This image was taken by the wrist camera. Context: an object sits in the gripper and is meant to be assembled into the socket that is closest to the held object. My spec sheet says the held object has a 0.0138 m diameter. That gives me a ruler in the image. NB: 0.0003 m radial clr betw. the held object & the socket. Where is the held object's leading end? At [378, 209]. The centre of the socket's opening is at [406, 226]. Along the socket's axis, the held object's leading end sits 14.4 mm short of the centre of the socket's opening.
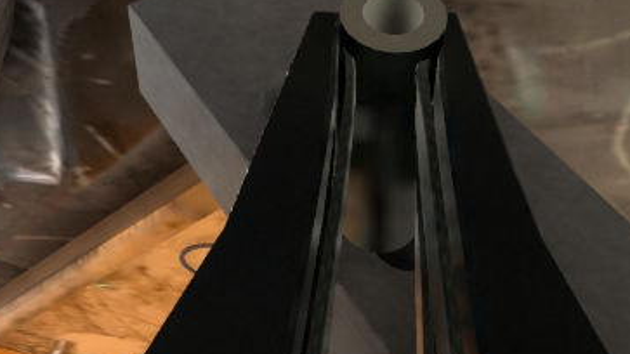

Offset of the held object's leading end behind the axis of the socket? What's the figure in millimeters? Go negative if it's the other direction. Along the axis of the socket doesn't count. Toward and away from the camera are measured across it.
-6
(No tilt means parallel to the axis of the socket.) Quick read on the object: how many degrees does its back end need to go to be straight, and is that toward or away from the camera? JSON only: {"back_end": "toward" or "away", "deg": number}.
{"back_end": "toward", "deg": 6}
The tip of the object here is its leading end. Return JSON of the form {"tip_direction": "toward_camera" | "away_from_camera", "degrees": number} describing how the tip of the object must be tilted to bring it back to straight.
{"tip_direction": "away_from_camera", "degrees": 6}
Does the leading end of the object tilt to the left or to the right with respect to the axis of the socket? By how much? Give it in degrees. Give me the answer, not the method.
7 degrees right
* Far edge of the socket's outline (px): [416, 189]
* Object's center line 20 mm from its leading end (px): [384, 126]
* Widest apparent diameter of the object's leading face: 87 px
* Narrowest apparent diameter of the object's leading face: 81 px
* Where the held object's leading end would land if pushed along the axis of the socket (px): [367, 249]
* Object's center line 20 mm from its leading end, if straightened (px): [397, 143]
